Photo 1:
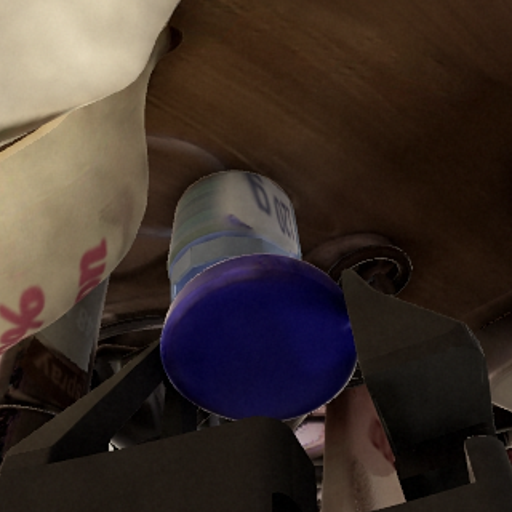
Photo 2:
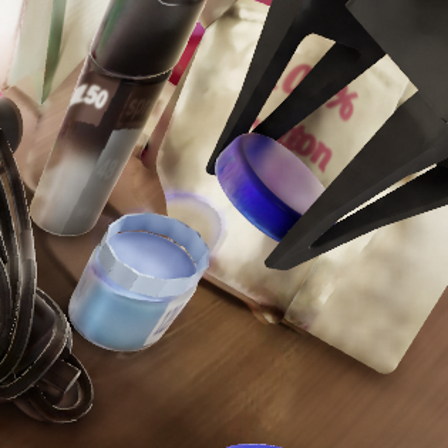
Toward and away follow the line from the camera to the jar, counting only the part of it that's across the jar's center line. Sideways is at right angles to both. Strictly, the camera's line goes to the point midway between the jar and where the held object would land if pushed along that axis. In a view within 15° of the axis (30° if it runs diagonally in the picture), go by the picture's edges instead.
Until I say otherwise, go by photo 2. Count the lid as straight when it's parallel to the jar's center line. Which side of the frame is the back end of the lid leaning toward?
Right

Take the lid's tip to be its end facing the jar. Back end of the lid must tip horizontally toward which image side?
Left

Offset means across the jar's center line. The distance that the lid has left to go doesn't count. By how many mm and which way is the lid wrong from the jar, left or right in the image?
30.1 mm right

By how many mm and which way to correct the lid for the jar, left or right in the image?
30.1 mm left
